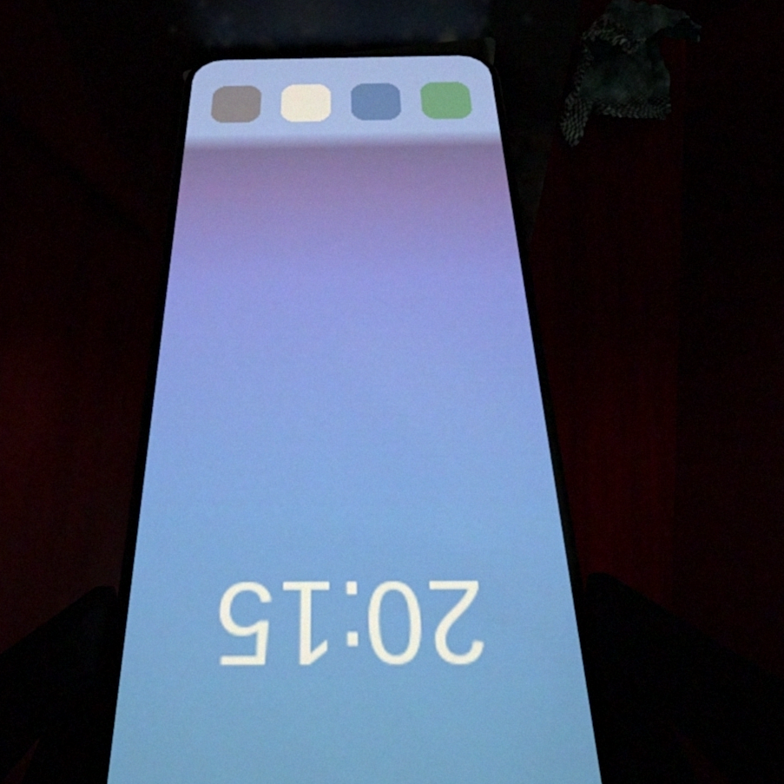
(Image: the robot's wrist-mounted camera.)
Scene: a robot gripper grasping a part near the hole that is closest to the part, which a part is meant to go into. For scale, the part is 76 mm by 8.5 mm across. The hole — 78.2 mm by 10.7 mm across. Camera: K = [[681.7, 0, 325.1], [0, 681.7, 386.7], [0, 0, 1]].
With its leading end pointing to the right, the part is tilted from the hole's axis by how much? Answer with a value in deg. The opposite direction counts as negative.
1

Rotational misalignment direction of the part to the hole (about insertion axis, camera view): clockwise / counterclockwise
clockwise

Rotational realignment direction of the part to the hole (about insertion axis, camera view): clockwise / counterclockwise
counterclockwise

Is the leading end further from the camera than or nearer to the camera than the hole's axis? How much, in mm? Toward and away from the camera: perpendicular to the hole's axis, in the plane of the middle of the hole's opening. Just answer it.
nearer, 2 mm

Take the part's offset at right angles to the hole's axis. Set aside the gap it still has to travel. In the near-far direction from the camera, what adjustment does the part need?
Move it farther from the camera.

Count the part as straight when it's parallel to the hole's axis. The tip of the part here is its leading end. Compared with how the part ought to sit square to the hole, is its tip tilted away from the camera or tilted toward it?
Toward it

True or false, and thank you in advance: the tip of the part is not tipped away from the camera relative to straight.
True
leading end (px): (340, 66)
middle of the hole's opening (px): (337, 73)
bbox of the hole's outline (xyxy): [180, 36, 496, 107]
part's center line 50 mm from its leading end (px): (343, 224)
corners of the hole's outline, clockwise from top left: (180, 70), (496, 36), (492, 76), (192, 107)
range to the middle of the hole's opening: 19.0 cm
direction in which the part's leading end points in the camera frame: [0.00, -0.90, 0.44]
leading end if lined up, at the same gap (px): (337, 75)
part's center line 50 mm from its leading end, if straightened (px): (345, 211)
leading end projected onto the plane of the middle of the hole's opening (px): (340, 64)
